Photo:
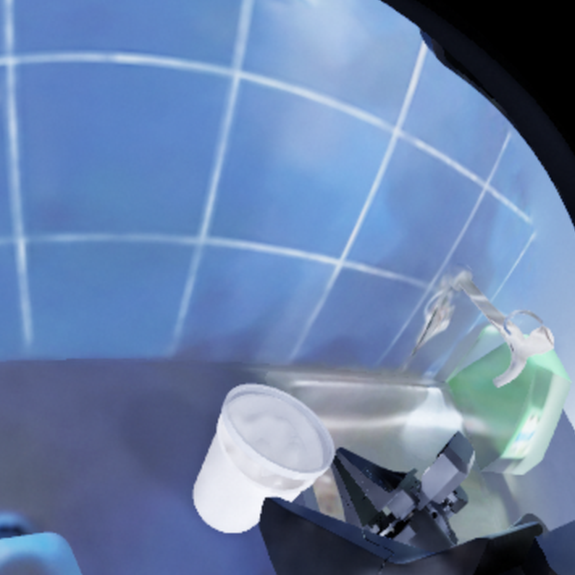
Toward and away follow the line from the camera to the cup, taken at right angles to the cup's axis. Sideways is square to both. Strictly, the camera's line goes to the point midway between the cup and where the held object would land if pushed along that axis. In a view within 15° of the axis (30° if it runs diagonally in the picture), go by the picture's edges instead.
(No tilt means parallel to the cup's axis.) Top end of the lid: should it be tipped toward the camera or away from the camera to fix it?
toward
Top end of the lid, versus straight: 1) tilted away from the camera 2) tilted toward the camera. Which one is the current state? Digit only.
1
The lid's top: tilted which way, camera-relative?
Away from the camera.
